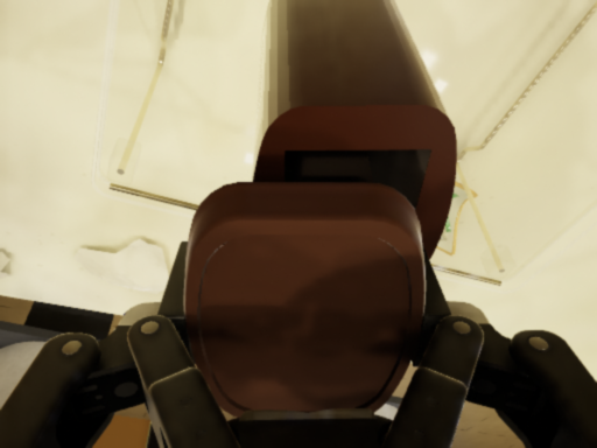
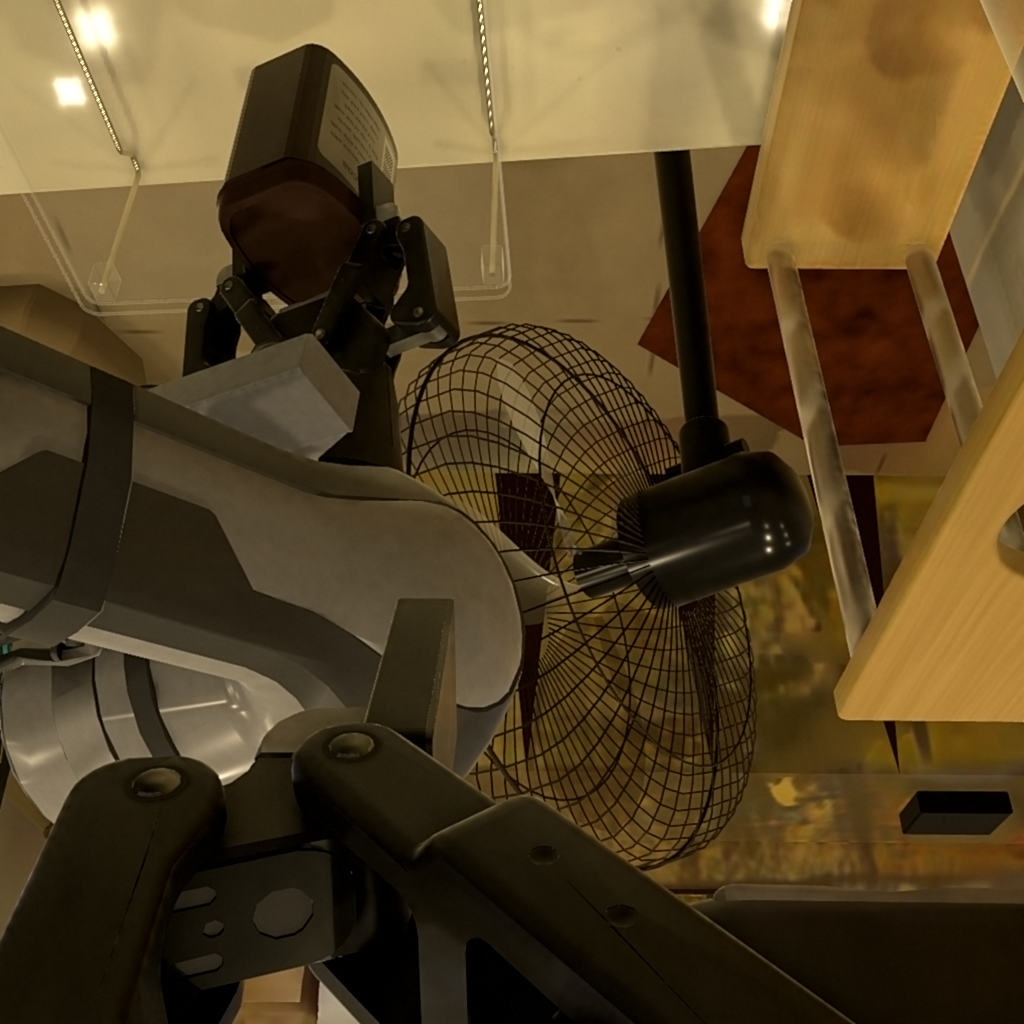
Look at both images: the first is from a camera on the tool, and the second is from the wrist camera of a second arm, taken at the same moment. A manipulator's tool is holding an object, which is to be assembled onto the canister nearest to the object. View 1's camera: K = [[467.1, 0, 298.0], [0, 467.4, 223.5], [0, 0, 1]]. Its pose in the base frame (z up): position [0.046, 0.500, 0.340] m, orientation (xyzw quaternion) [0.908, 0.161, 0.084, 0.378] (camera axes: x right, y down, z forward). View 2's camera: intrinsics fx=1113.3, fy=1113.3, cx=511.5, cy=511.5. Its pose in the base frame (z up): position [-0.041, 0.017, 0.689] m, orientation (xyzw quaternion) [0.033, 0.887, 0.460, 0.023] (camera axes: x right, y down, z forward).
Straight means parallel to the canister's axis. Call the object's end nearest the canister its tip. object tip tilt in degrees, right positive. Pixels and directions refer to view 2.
-5

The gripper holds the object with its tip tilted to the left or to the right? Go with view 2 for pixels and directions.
The tip is tilted to the left.

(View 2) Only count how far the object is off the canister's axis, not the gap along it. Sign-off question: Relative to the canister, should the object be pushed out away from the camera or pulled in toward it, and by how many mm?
Out away from the camera, 19.9 mm

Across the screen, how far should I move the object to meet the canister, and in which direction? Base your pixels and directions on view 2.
3.9 mm to the left

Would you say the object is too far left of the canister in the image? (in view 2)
No

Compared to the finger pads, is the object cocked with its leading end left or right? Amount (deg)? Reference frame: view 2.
0°

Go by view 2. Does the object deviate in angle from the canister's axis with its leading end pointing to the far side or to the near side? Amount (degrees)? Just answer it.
near side, 4°

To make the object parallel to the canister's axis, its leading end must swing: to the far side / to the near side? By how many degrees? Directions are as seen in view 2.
far side, 4°
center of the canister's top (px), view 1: (348, 227)
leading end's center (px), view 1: (303, 309)
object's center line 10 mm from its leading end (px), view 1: (303, 335)
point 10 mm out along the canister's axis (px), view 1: (351, 249)
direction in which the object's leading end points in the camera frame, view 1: [-0.01, -0.64, 0.77]
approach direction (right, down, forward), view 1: [-0.03, -0.71, 0.70]
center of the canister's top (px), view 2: (306, 234)
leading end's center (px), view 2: (313, 238)
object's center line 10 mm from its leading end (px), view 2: (312, 253)
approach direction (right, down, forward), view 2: [0.01, -0.82, 0.58]
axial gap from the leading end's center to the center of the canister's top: 23.8 mm
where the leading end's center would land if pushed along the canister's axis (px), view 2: (318, 207)
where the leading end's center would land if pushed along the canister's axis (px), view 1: (300, 252)

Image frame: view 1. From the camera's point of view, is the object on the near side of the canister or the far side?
The far side.

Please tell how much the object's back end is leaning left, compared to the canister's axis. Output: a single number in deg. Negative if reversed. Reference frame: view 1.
0
